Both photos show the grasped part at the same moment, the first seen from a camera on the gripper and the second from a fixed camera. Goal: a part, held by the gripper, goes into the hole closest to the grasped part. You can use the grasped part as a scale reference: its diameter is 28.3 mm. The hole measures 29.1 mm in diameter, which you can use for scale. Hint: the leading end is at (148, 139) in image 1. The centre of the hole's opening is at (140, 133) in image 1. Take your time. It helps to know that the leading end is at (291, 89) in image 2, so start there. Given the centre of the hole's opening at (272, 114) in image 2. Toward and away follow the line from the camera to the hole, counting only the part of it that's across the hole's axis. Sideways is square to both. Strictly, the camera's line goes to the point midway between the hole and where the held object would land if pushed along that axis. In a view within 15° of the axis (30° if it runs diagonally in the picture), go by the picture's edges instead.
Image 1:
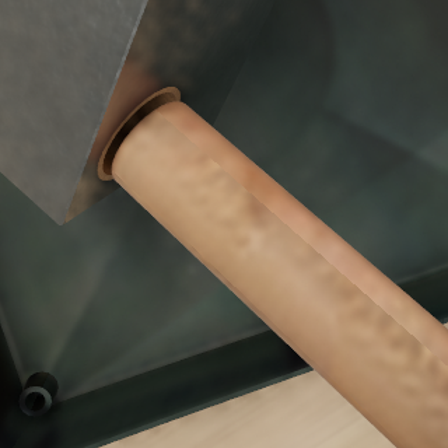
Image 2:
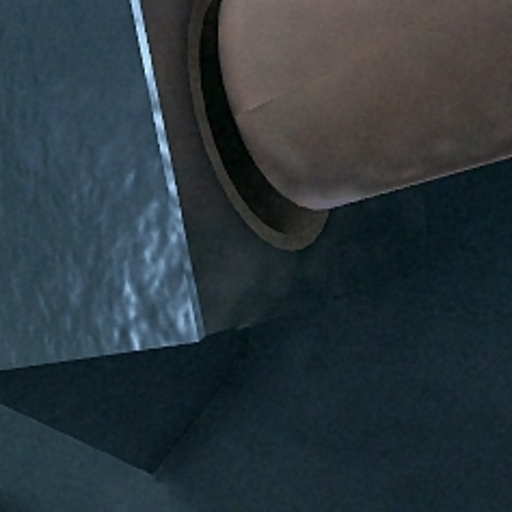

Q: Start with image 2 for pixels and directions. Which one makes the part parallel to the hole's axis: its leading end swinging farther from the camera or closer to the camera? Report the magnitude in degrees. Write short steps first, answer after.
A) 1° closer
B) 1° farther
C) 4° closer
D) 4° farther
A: If it were straight, the part would be seen about 66° from end-on
It's seen about 62° from end-on
Its back end leans 66 - 62 = 4° closer to the camera, so its leading end points farther from the camera
Answer: C
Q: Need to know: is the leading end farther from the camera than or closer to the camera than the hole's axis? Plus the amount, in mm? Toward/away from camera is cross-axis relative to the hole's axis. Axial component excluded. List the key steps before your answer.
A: Image 2: leading end at (291, 89), hole at (272, 114)
Image 1: leading end at (148, 139), hole at (140, 133)
Let g be the gap along the axis, d the offset away from image 2's camera, and s the offset downward in image 2
s ≈ -1.8 mm
In image 2 it looks 2.8 mm out along the axis: 0.9 g + 0.44 d + 0.01 s = 2.8
In image 1 it looks -0.2 mm across the axis (down is positive): -0.85 d + 0.53 s = -0.2
Solving: g = 3.6 mm, d = -0.9 mm
Answer: closer, 0.9 mm
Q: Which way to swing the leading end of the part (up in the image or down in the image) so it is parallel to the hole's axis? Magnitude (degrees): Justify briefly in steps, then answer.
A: Leading end at (291, 89)
20 mm back along its center line: (475, 5)
If it were straight, that would be at (479, 10)
The difference has a component of 5.3 px up in the image
At about 11.53 px/mm, that's 5.3 / 11.53 = 0.5 mm
Its back end leans asin(0.5 / 20) = 1° that way, so its leading end points down in the image
Answer: up, 1°
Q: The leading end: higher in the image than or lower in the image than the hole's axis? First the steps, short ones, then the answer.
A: Leading end at (291, 89), hole at (272, 114)
Gap along the axis ≈ 3.5 mm
Pushed straight in, it lands at (264, 100)
Its miss has a component of 15.7 px up in the image
Scale that way ≈ 8.82 px/mm
Offset = 15.7 / 8.82 = 1.8 mm
Answer: higher
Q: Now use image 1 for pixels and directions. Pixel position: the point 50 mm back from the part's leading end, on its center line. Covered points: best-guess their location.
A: (282, 260)
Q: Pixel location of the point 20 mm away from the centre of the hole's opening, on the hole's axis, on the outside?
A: (193, 177)
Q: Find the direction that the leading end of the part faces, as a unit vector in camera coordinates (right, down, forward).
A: [-0.75, -0.59, 0.30]
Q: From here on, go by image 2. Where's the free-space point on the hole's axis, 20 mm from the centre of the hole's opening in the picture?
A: (446, 44)
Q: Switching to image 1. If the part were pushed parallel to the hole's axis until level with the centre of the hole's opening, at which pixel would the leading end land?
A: (139, 131)
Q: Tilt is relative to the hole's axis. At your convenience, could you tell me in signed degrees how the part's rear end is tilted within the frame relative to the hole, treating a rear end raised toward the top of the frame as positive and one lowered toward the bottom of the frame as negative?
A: -2°
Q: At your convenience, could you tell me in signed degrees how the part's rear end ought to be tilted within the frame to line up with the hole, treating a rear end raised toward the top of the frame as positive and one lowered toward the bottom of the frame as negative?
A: +2°
